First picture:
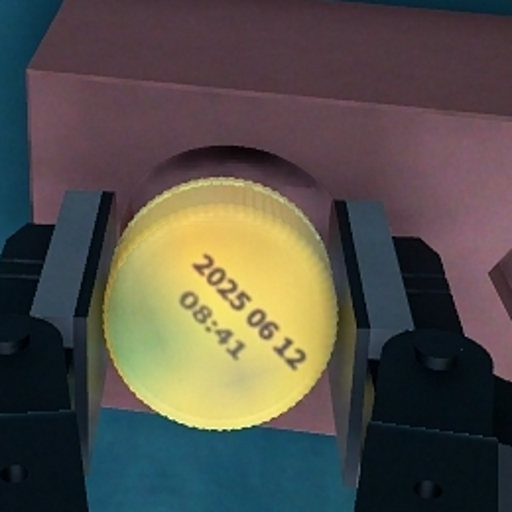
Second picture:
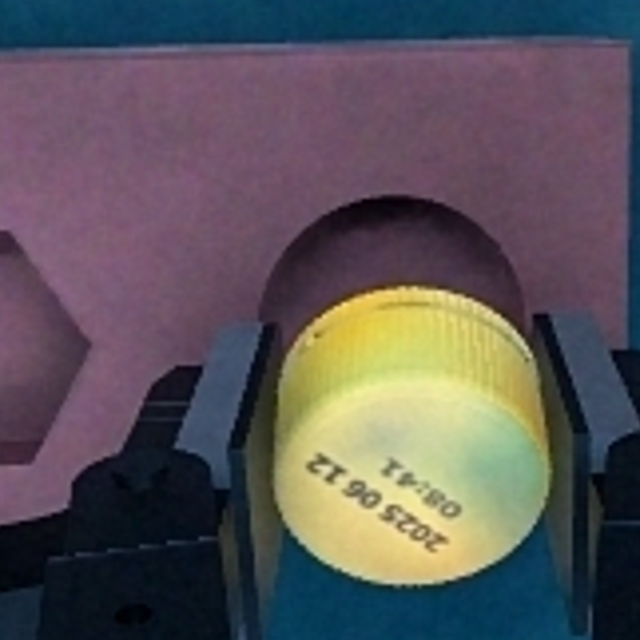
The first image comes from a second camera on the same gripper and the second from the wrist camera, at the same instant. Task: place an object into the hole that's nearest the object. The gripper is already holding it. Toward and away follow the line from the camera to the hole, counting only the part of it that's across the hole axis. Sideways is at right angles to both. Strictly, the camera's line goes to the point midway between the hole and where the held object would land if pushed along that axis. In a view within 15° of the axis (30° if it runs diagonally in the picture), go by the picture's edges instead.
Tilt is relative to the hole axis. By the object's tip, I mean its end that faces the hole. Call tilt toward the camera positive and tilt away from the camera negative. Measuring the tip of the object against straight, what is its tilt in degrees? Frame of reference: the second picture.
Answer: +17°
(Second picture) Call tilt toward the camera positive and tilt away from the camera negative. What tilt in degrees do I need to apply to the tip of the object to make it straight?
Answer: -17°
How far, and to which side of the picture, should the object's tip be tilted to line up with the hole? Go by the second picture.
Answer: 13° to the left
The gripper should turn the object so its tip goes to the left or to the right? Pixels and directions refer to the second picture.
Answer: So the tip goes to the left.
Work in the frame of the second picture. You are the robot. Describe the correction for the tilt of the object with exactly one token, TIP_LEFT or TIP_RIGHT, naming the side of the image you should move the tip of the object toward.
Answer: TIP_LEFT
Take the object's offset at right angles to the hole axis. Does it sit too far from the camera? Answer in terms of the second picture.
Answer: Yes.
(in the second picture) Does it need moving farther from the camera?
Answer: No.
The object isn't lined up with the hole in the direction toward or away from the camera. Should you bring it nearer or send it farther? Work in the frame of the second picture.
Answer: Nearer
